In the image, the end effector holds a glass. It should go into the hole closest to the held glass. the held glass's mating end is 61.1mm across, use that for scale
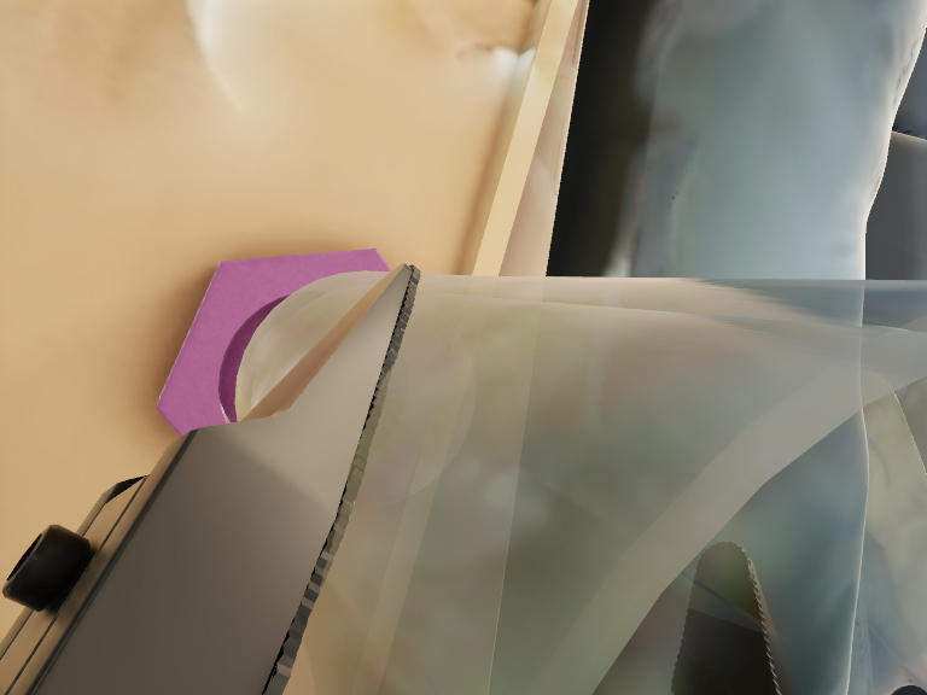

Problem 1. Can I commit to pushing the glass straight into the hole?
Not yet. Swing the glass's rear end 3.0 degrees toward the top of the picture, pivoting on its leading end. Move the glass 8.4 mm toward the bottom of the picture. Then guide it straight in.
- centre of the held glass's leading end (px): (364, 394)
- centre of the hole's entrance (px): (317, 384)
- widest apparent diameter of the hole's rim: 191 px
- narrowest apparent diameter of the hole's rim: 183 px
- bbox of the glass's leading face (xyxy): [235, 271, 477, 513]
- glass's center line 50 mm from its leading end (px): (432, 452)
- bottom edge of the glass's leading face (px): (364, 512)
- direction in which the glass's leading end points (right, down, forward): [-0.37, -0.14, 0.92]

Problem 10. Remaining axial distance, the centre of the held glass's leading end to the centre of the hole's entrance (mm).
Unclear from nearly end-on: roughly 63 to 89 mm. A side view would settle it.
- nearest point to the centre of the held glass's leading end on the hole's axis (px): (368, 428)
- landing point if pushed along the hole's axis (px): (314, 360)
